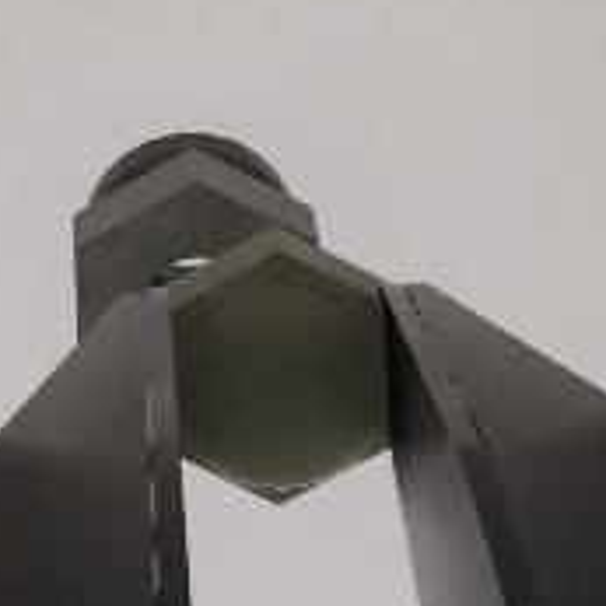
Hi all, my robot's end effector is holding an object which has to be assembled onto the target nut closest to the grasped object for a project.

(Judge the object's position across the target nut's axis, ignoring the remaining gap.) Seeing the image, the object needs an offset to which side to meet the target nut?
The left
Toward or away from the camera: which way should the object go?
Away from the camera
